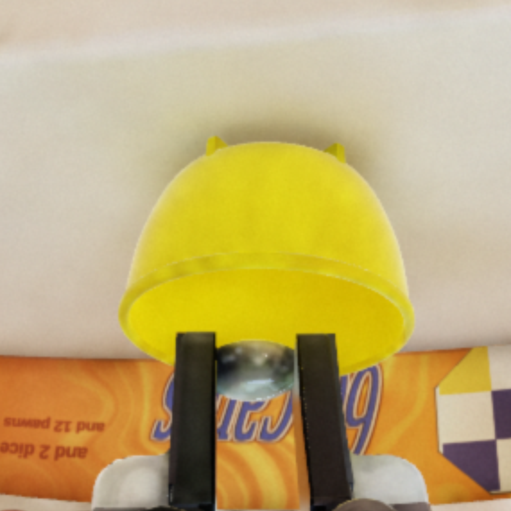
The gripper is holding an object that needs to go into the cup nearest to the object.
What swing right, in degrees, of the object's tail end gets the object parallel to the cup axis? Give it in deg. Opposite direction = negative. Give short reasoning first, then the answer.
Leading end at (252,355)
10 mm back along its center line: (254,400)
If it were straight, that would be at (250,402)
The difference has a component of 3.5 px right
At about 5.34 px/mm, that's 3.5 / 5.34 = 0.7 mm
Its tail end leans asin(0.7 / 10) = 4° that way, so its leading end points left
So: -4
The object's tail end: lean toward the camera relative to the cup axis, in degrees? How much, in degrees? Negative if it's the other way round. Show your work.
Leading end at (252,355)
10 mm back along its center line: (254,400)
If it were straight, that would be at (250,402)
The difference has a component of 1.9 px toward the camera
At about 1.72 px/mm, that's 1.9 / 1.72 = 1.1 mm
Its tail end leans asin(1.1 / 10) = 6° that way, so its leading end points away from the camera
So: 6
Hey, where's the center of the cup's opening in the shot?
(266,333)
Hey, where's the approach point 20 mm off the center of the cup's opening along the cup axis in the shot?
(262,428)
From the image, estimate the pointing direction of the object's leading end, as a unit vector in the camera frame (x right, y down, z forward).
[-0.02, -0.65, 0.76]
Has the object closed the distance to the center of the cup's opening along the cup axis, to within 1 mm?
No
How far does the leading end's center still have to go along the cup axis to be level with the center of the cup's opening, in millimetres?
5.0 mm
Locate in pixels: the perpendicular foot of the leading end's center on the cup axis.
(265,355)
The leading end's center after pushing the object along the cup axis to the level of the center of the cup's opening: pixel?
(253,332)
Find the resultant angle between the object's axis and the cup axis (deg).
7
